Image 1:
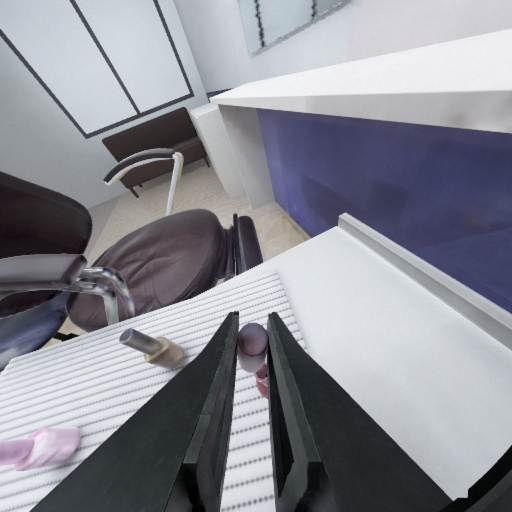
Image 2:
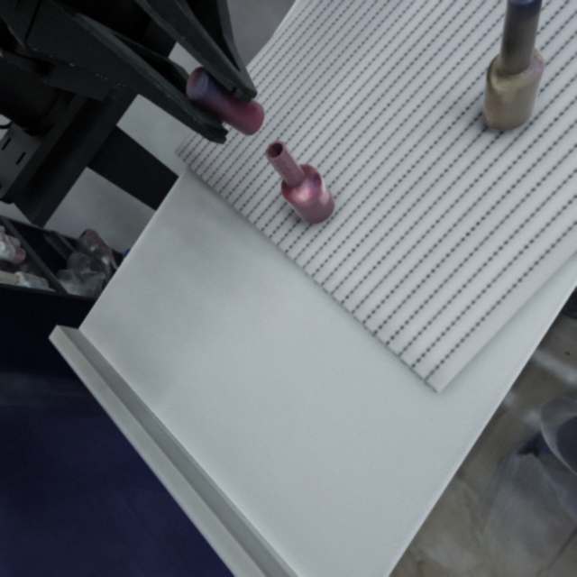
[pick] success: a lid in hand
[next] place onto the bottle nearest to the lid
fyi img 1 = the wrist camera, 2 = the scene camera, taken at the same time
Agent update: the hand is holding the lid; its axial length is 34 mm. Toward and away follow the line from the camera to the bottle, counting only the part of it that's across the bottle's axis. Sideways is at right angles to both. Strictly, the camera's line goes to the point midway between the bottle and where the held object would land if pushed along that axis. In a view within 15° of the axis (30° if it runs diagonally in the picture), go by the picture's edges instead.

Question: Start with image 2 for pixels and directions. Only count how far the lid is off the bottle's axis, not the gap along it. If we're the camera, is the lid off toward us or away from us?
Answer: toward us
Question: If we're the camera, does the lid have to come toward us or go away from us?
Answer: away from us
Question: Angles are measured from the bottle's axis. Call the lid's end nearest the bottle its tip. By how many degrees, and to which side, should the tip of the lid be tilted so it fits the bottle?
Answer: 17.3° to the left
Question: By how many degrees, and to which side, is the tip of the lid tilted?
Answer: 17.3° to the right
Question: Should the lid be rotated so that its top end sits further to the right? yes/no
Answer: yes
